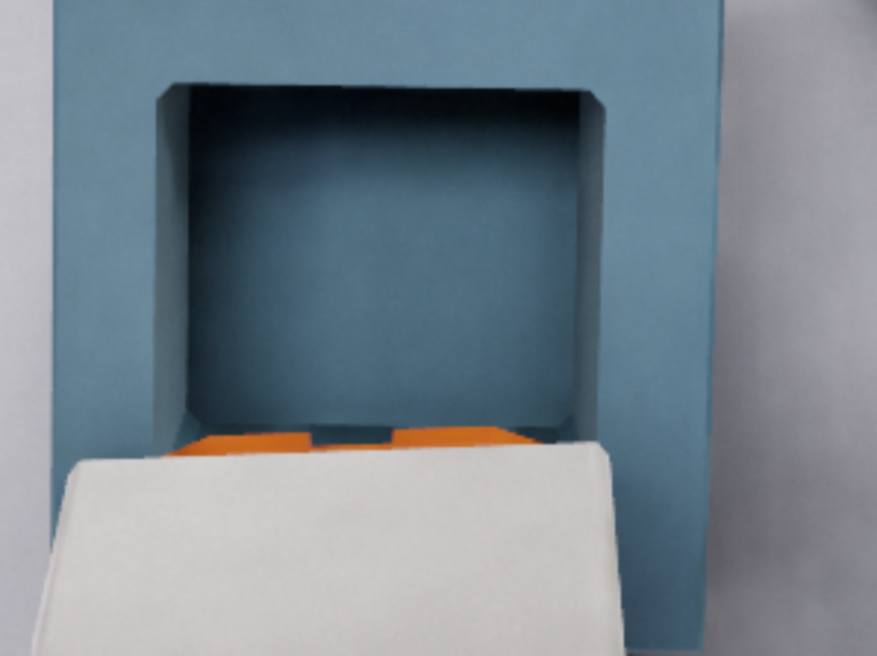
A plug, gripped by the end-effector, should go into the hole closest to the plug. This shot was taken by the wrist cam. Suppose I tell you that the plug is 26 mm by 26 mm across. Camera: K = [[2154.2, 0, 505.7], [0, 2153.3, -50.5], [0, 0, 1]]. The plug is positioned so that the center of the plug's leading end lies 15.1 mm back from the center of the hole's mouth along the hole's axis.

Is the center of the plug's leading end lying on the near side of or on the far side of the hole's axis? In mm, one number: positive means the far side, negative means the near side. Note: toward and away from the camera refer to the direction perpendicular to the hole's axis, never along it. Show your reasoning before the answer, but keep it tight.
Leading end at (361, 531), hole at (378, 306)
Gap along the axis ≈ 15.1 mm
Pushed straight in, it lands at (368, 443)
Its miss has a component of 136.8 px to the far side
Scale that way ≈ 16.15 px/mm
Offset = 136.8 / 16.15 = 8.5 mm
Answer: 8.5
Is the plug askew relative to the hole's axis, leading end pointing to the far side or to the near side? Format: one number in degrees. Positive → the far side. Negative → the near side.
-26
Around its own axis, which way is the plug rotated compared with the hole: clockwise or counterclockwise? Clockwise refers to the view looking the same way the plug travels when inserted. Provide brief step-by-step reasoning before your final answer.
Across its leading end, its midline runs from (161, 539) to (562, 524)
Matched to the hole, that would run from (159, 529) to (562, 534)
So it's rolled about 4° counterclockwise
Answer: Counterclockwise
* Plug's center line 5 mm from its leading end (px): (357, 604)
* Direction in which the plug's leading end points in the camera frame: [-0.02, -0.52, 0.86]
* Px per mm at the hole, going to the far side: 16.2
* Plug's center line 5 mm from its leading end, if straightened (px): (359, 566)
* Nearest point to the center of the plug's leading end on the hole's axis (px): (373, 378)
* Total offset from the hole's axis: 8.5 mm
